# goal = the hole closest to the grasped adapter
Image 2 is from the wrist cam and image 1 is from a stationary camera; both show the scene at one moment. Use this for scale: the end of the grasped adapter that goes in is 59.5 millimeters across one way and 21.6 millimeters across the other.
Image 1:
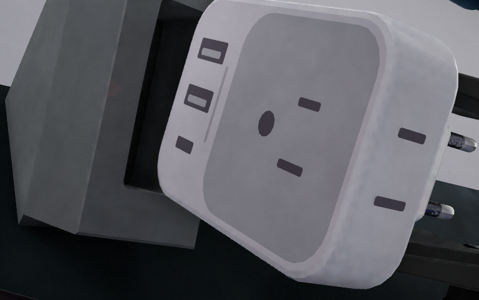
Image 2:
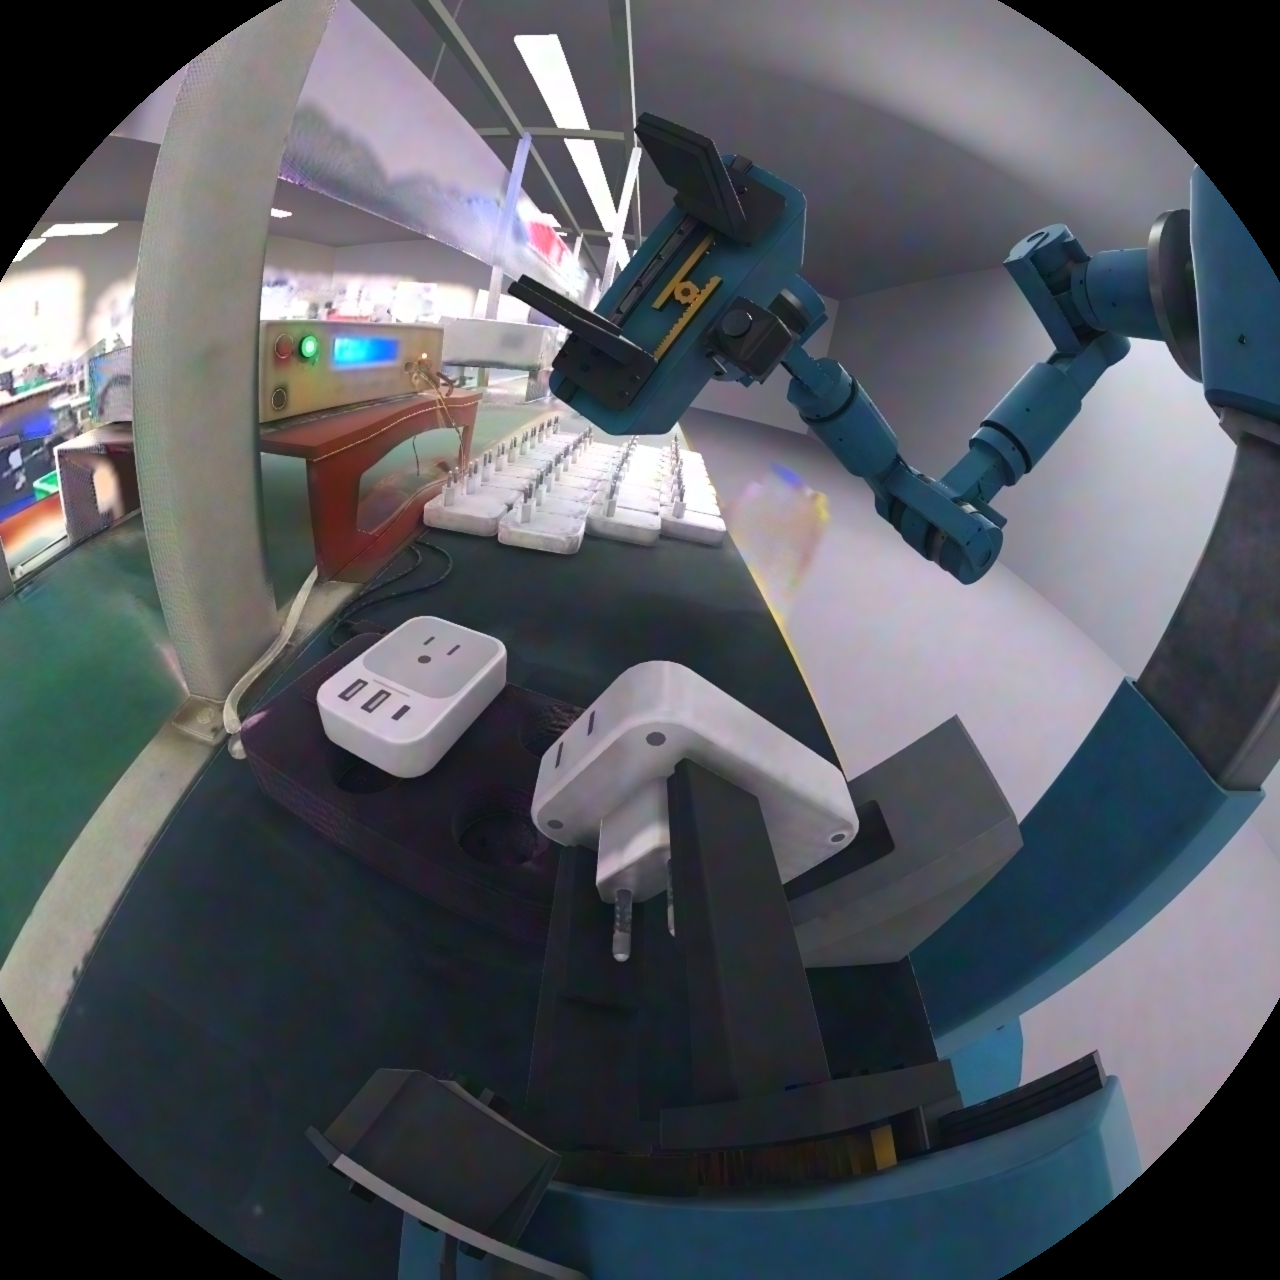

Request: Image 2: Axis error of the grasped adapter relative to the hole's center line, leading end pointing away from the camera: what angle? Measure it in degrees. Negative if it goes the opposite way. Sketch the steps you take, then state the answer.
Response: Leading end at [794, 850]
50 mm back along its center line: [681, 796]
If it were straight, that would be at [706, 796]
The difference has a component of 23.4 px farther from the camera
At about 2.56 px/mm, that's 23.4 / 2.56 = 9.1 mm
Its rear end leans asin(9.1 / 50) = 10° that way, so its leading end points closer to the camera
Answer: -10
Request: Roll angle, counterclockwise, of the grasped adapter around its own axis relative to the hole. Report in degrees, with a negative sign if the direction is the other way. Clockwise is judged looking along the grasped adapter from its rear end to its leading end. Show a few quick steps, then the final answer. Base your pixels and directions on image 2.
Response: Across its leading end, its midline runs from [745, 879] to [849, 815]
Matched to the hole, that would run from [745, 879] to [849, 815]
So it's rolled about 0°
Answer: 0
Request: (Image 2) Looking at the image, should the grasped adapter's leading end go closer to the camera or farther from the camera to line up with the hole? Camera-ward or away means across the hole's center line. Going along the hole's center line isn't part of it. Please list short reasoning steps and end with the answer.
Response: Image 2: leading end at [794, 850], hole at [810, 861]
Image 1: leading end at [204, 97], hole at [170, 99]
Let g be the gap along the axis, d the offset away from image 2's camera, and s the offset downward in image 2
s ≈ -0.3 mm
In image 2 it looks 6.6 mm out along the axis: 0.51 g + 0.86 d = 6.6
In image 1 it looks 10.1 mm out along the axis: 0.56 g - 0.73 d + 0.39 s = 10.1
Solving: g = 15.9 mm, d = -1.8 mm
Answer: Farther
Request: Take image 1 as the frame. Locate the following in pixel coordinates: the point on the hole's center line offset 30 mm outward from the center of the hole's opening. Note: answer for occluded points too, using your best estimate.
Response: [229, 103]
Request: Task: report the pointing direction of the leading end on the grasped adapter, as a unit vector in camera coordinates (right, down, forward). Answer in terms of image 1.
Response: [-0.51, -0.23, 0.83]
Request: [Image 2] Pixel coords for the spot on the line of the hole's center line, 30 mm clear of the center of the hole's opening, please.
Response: [769, 836]
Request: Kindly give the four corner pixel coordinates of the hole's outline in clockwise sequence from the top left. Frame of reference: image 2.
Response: [736, 867], [875, 796], [896, 850], [746, 918]
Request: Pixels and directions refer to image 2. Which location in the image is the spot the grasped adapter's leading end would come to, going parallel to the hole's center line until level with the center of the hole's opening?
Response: [815, 862]
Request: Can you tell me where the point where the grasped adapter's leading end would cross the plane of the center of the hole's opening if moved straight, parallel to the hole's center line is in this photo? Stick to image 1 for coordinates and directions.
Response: [174, 95]
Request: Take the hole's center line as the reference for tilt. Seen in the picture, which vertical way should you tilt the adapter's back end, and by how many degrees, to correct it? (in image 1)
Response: Up, 8°
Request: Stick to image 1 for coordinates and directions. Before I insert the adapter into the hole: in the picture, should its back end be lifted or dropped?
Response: Lifted
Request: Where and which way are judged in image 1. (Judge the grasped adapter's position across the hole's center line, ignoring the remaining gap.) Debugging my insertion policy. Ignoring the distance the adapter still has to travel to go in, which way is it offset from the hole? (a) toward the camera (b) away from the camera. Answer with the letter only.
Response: b
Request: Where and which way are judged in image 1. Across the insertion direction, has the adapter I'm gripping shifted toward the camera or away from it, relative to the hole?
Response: It has shifted away from the camera.
